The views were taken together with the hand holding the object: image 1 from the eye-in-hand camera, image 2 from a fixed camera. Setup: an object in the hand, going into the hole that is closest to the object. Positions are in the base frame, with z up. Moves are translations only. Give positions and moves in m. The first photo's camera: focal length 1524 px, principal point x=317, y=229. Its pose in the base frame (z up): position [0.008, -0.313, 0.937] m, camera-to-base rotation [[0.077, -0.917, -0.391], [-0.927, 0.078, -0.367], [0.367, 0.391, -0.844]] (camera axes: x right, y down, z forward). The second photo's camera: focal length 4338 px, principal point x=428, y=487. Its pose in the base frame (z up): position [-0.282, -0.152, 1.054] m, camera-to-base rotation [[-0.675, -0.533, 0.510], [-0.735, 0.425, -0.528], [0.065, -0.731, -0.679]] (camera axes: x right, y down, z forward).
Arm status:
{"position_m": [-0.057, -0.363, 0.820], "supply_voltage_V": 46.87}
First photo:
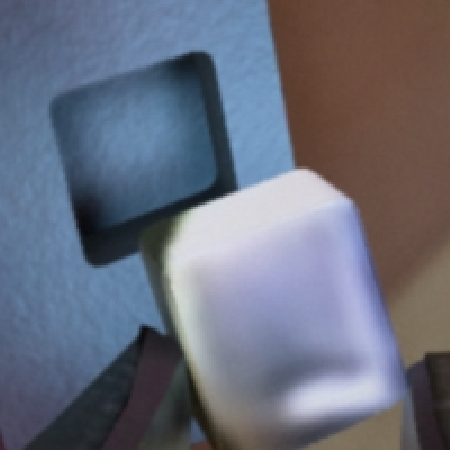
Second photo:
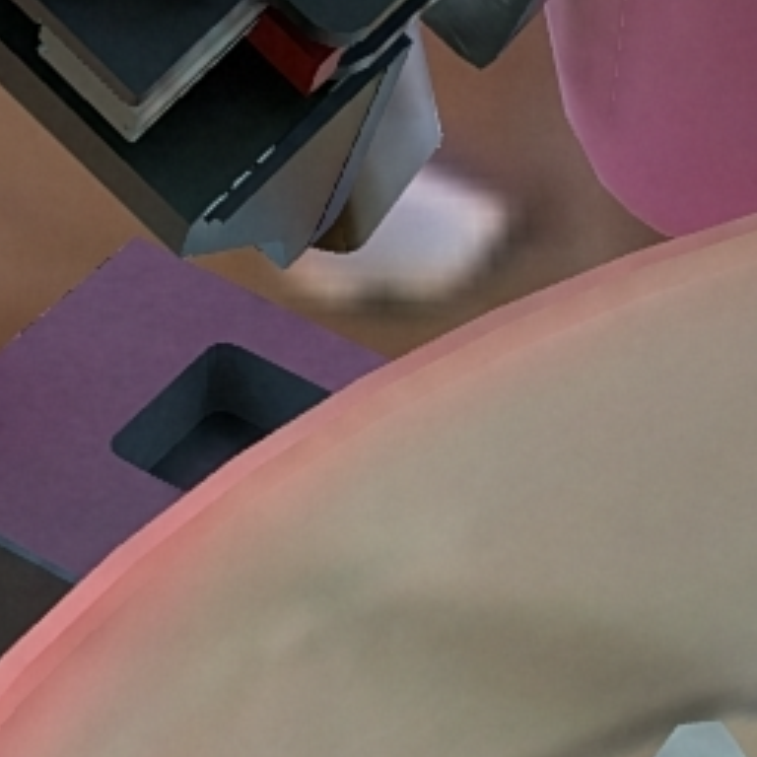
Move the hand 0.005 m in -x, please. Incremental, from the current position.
[-0.005, 0.000, 0.000]
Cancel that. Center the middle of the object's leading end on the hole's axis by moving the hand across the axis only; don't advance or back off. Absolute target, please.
[-0.055, -0.361, 0.820]
